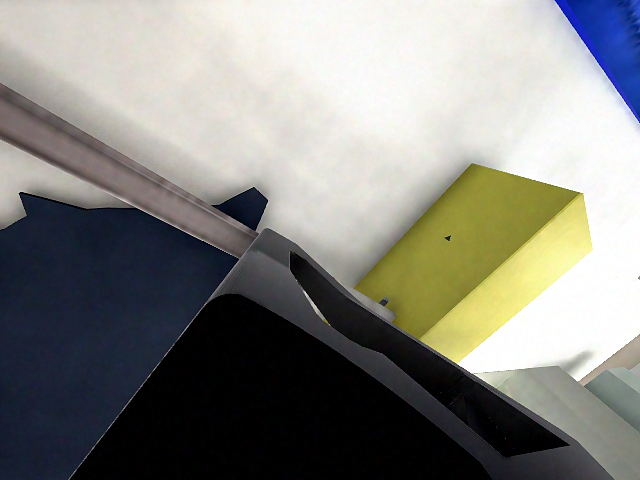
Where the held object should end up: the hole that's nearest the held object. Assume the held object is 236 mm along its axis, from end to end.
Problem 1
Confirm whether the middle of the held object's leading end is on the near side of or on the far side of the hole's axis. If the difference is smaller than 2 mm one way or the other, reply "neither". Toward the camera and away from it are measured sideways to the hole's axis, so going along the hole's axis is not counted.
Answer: Near side

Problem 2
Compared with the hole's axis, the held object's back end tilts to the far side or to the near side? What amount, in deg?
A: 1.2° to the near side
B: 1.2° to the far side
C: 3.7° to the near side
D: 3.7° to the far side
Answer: D

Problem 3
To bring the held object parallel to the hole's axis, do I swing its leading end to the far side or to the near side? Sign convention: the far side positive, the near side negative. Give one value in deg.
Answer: 3.7

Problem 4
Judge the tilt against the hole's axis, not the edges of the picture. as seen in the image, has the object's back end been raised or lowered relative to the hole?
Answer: it's been raised.

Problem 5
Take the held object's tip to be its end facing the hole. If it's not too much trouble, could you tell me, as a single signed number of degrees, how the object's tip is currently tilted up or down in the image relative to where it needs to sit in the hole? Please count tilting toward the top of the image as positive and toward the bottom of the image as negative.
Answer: -1.7°
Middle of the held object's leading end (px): (389,321)
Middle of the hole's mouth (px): (379,306)
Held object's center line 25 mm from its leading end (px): (356,304)
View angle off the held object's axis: 37.8°
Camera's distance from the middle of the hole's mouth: 13.5 cm
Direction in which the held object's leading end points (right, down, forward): [0.73, 0.49, 0.49]

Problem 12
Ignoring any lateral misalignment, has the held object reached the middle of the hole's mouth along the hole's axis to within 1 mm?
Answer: Yes
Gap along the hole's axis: 0 mm
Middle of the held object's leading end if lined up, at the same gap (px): (378,306)
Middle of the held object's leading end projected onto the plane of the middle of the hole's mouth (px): (389,322)
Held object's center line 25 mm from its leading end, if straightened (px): (358,307)
